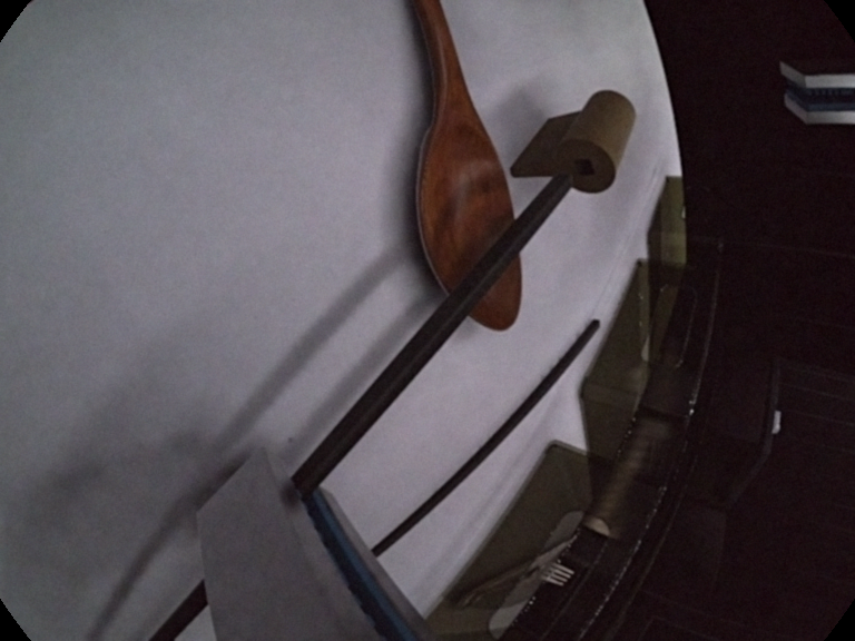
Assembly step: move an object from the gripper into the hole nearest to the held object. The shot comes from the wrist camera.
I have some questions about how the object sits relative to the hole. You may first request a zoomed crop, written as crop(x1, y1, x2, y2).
crop(490, 120, 610, 240)
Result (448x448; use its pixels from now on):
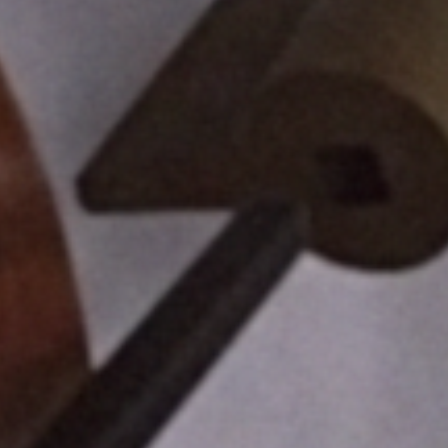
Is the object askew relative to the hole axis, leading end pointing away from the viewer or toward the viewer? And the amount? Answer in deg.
away, 3.9°
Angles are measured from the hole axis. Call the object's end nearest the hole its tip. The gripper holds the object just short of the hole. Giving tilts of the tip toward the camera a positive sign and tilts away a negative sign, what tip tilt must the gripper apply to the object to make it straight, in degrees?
+3.9°
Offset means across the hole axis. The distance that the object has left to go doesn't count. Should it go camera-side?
Yes.
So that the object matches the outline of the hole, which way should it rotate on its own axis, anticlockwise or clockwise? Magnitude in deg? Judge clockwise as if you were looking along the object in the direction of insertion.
anticlockwise, 12.4°
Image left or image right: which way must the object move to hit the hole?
Image right
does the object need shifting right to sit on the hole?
yes
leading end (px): x=282, y=218
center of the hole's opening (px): x=351, y=176
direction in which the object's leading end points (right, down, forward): [0.62, -0.70, 0.36]
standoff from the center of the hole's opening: 6.7 mm
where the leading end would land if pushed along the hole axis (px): x=303, y=180
